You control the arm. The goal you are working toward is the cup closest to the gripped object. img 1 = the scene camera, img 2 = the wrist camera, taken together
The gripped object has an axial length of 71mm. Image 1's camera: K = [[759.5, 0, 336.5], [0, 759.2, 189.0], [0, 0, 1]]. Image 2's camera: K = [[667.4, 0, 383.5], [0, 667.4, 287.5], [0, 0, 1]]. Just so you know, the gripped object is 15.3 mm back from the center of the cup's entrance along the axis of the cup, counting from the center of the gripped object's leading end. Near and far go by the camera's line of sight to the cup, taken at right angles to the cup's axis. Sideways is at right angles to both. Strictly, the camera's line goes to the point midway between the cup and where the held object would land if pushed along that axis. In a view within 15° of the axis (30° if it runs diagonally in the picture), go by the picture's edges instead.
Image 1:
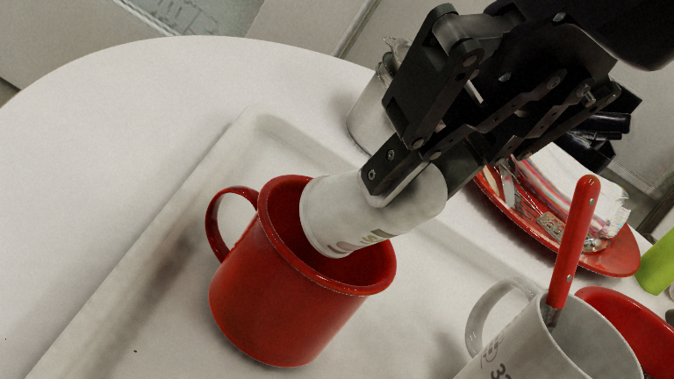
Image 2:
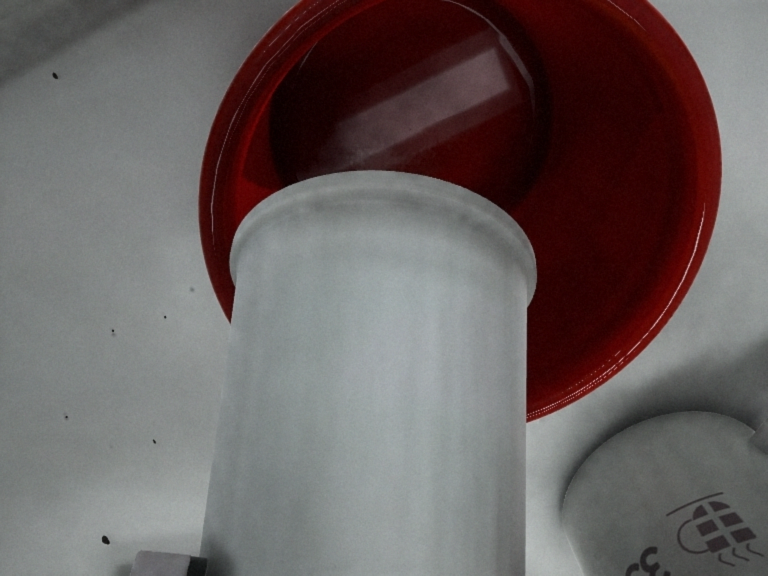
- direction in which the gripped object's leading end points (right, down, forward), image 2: [0.06, -0.83, 0.55]
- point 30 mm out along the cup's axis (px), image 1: (359, 192)
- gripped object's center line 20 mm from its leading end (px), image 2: (374, 394)
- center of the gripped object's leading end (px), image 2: (383, 273)

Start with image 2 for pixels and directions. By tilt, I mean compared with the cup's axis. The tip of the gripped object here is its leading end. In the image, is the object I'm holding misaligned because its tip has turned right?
Yes

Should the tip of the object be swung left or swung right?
It should be swung left.
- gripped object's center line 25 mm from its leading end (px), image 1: (363, 207)

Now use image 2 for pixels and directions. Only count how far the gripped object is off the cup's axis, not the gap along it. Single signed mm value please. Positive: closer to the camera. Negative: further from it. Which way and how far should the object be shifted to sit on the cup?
-5.6

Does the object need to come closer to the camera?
No.

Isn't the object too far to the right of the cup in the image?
No

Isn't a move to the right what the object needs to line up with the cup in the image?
Yes
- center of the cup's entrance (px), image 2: (467, 234)

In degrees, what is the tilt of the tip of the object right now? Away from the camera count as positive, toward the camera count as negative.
-27°

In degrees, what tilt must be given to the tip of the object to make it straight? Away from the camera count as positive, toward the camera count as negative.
+27°
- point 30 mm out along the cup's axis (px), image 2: (510, 315)
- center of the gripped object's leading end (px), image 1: (329, 217)
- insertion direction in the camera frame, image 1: [-0.51, 0.71, 0.49]
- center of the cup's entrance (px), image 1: (331, 230)
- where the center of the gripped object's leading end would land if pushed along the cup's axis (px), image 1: (315, 236)
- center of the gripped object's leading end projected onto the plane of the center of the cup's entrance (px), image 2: (376, 236)

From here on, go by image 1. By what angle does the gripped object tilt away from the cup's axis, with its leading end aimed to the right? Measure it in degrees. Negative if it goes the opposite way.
-26
